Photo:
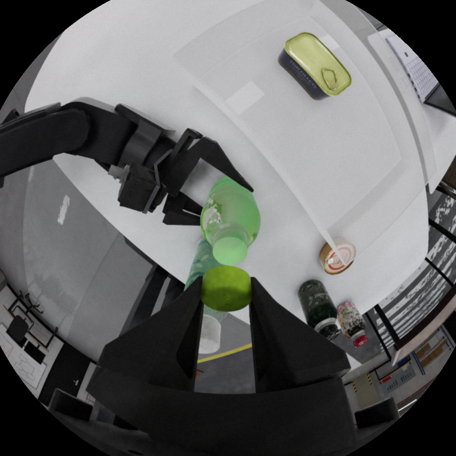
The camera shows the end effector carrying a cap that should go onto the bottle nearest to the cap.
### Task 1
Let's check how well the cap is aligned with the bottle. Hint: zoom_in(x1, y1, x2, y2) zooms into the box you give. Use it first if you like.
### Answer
zoom_in(180, 210, 280, 310)
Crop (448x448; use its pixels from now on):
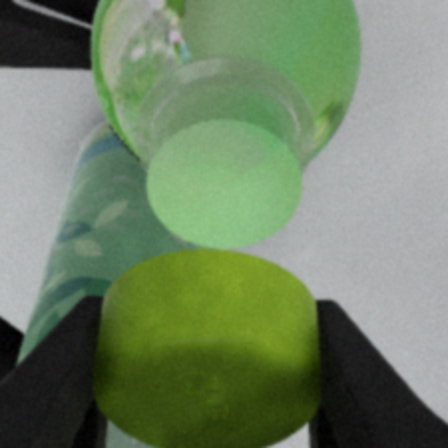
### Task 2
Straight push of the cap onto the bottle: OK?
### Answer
Not yet. Swing the cap's tail end 8° nearer to the camera, pivoting on its leading end. Shift the cap 2 mm to the right and 4 mm nearer to the camera. Then push it straight on.
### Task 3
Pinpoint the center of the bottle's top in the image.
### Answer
[224, 188]
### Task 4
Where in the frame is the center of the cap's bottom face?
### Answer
[209, 323]
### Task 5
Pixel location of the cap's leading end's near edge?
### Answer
[209, 248]
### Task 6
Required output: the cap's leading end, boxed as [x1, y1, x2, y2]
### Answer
[101, 249, 318, 382]
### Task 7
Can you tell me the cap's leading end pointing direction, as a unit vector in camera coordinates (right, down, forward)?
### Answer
[0.03, -0.56, 0.83]
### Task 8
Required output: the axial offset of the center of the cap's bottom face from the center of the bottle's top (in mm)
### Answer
27
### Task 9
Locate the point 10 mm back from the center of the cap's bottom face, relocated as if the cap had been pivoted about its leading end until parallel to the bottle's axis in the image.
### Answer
[208, 376]
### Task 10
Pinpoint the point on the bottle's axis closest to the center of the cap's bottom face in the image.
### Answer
[224, 300]
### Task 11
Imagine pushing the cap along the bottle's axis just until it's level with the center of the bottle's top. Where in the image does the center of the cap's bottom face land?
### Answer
[212, 209]
